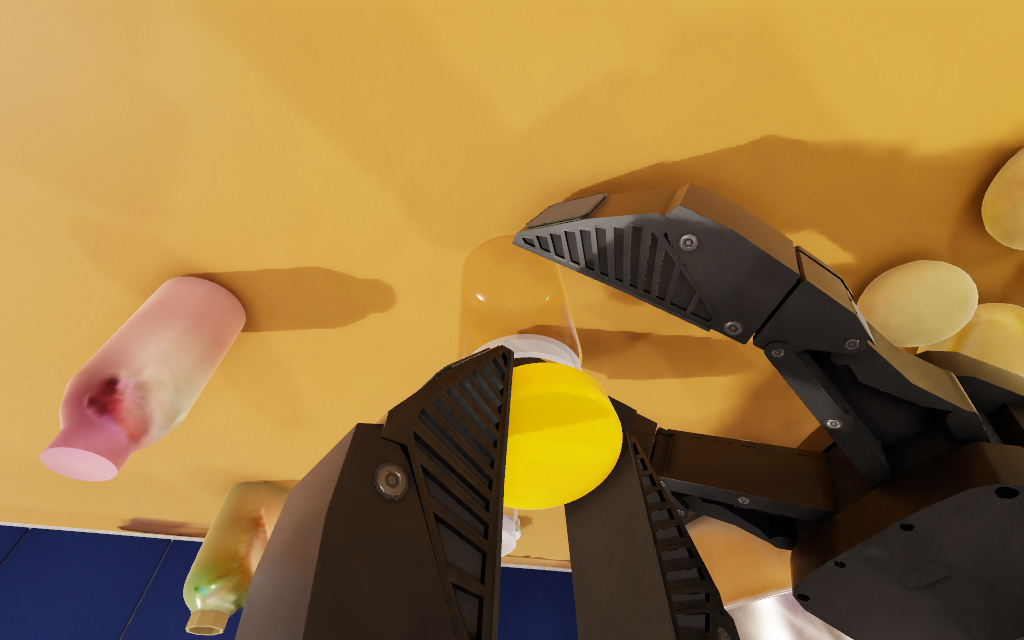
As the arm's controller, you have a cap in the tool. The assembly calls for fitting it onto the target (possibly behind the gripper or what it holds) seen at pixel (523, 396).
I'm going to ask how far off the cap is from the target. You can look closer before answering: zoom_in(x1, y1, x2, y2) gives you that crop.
zoom_in(370, 270, 670, 570)
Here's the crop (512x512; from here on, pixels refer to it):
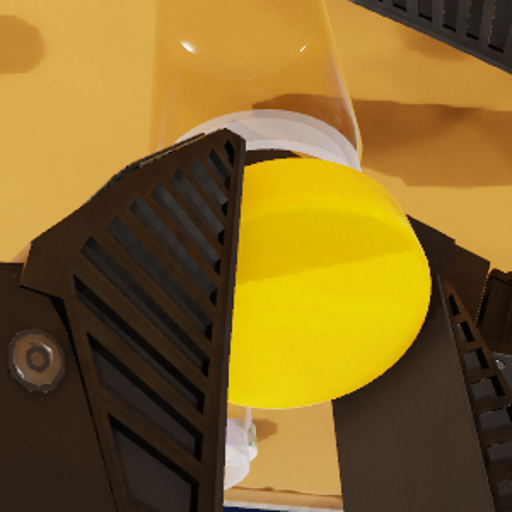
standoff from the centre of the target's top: 9.1 mm
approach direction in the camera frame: [-0.06, -0.65, 0.76]
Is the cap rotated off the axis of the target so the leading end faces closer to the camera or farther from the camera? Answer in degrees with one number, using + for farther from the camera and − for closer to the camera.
13
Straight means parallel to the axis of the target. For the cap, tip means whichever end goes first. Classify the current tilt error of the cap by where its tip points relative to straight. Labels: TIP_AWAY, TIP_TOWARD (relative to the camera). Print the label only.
TIP_AWAY
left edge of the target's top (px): (154,228)
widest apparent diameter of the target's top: 217 px
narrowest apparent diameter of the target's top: 139 px
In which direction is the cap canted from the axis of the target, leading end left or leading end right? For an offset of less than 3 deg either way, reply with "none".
left
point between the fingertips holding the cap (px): (289,245)
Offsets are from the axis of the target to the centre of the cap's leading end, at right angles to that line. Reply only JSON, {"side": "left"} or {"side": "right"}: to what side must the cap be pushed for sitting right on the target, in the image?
{"side": "left"}
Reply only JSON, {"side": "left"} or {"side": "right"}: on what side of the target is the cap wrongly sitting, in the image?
{"side": "right"}
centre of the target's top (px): (261,216)
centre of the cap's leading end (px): (283,264)
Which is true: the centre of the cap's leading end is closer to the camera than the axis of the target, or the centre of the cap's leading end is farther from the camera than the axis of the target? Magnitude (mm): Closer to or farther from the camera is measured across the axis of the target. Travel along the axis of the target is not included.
2.1 mm farther
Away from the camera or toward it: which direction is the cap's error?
Away from the camera.
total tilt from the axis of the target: 14 deg
